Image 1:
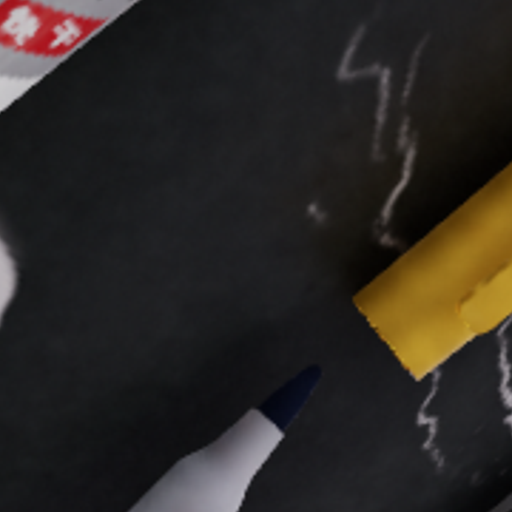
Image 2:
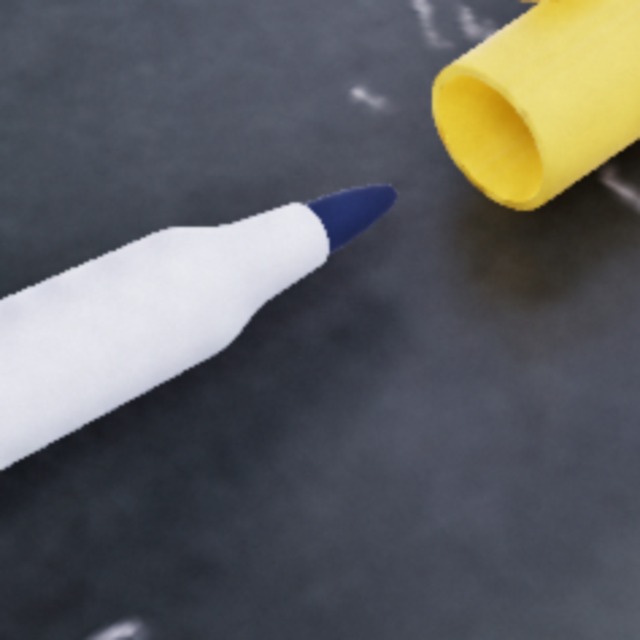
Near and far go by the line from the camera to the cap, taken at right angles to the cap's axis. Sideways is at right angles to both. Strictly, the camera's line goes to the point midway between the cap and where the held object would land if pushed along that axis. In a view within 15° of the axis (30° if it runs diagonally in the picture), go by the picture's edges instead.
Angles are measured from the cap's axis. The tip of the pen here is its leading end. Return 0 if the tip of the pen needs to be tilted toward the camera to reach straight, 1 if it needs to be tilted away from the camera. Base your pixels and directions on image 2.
0

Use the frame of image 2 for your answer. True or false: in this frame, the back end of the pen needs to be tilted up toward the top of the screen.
False

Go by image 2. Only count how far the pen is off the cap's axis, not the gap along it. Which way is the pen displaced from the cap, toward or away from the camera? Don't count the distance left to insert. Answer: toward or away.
away

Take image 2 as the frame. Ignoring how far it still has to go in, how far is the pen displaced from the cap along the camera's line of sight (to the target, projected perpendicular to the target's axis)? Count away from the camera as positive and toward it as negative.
+2.1 mm
